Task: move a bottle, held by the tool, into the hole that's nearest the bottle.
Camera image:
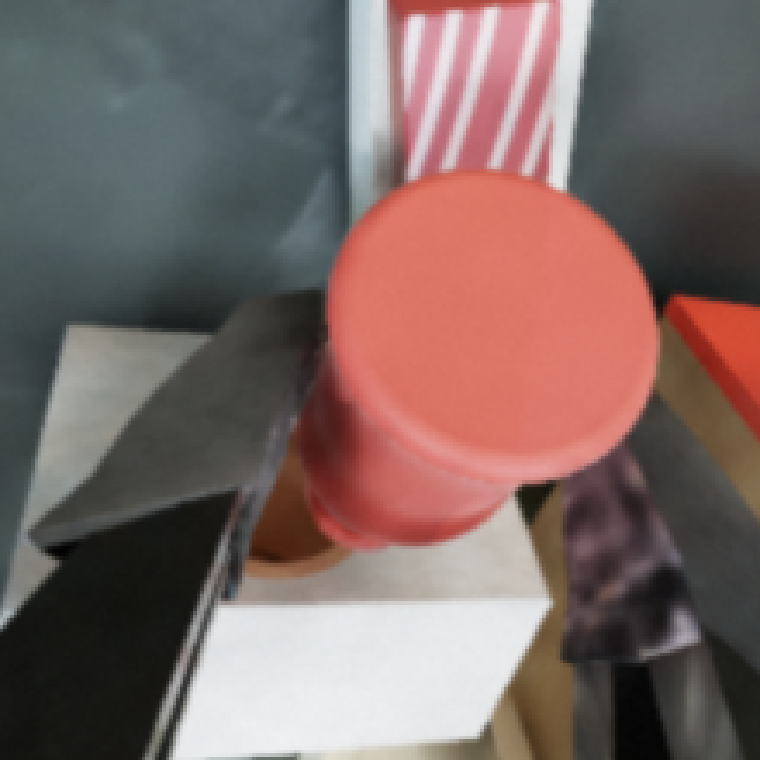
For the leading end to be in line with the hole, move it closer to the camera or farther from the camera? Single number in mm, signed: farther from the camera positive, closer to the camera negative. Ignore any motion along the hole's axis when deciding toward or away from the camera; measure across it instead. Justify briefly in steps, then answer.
Leading end at (367, 484), hole at (276, 485)
Gap along the axis ≈ 14.1 mm
Pushed straight in, it lands at (346, 541)
Its miss has a component of 31.4 px closer to the camera
Scale that way ≈ 4.95 px/mm
Offset = 31.4 / 4.95 = 6.3 mm
So: +6.3
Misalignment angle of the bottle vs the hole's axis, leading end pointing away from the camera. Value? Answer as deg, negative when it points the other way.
+28
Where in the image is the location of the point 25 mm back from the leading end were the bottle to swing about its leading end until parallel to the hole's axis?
(409, 368)
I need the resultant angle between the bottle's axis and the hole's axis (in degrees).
28
